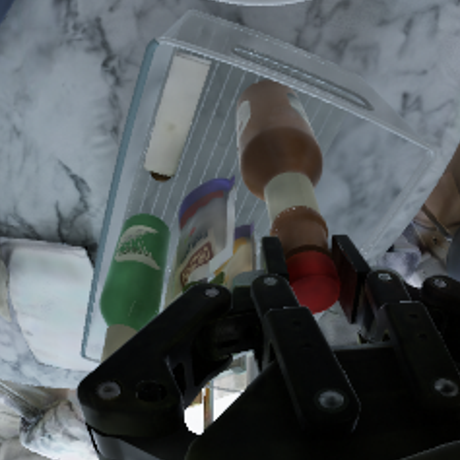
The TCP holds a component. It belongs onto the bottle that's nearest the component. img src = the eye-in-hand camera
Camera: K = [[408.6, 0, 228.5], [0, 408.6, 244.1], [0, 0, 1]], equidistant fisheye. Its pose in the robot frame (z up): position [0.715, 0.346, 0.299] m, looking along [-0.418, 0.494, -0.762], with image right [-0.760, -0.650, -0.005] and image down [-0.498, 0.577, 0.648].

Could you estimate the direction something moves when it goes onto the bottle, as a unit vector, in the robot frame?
[0.00, 0.00, -1.00]
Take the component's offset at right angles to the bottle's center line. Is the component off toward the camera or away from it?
away
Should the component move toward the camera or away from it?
toward
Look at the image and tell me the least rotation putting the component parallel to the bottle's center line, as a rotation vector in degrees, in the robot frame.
[0, 1, 0]
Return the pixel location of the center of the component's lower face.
(306, 273)
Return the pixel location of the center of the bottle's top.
(305, 265)
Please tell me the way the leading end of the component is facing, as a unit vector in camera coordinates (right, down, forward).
[0.00, -0.65, 0.76]
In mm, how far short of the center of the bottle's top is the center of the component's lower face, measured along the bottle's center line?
2.9 mm
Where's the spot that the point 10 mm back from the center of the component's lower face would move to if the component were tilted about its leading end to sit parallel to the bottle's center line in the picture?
(309, 291)
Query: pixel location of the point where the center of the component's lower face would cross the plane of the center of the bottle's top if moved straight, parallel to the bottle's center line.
(305, 268)
